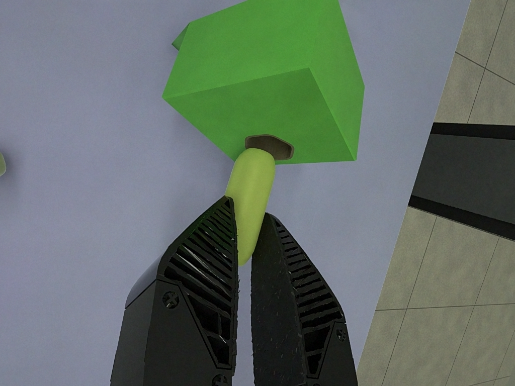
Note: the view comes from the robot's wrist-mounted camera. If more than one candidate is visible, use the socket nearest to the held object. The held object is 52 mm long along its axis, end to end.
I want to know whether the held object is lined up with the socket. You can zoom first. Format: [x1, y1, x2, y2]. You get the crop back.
[170, 70, 340, 240]
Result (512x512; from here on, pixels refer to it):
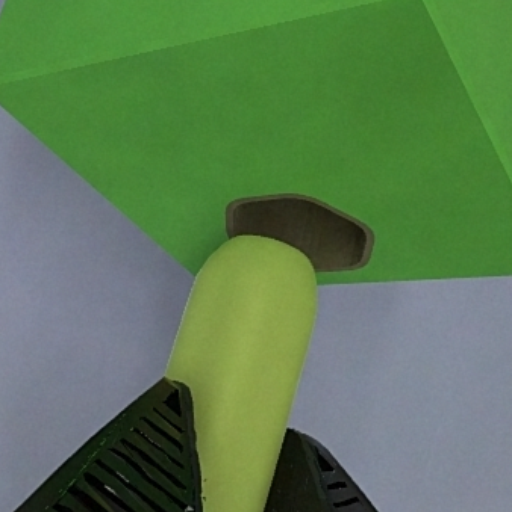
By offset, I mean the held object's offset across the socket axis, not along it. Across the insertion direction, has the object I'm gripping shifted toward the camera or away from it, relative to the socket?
It has shifted toward the camera.
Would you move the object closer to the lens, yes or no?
No
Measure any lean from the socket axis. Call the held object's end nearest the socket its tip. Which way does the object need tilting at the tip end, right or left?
Left
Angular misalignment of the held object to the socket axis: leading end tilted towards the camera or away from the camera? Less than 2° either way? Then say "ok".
towards
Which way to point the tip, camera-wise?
Away from the camera.
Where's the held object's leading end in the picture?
(270, 252)
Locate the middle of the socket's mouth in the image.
(298, 236)
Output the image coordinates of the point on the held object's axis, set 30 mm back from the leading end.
(216, 432)
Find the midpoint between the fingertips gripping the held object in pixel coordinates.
(222, 417)
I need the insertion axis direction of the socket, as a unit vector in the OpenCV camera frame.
[0.21, -0.92, 0.33]
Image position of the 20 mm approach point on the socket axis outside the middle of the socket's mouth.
(273, 348)
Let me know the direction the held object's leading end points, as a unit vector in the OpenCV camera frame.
[0.27, -0.93, 0.24]
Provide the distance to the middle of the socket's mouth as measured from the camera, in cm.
15.3 cm
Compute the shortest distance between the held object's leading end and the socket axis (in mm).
4.5 mm
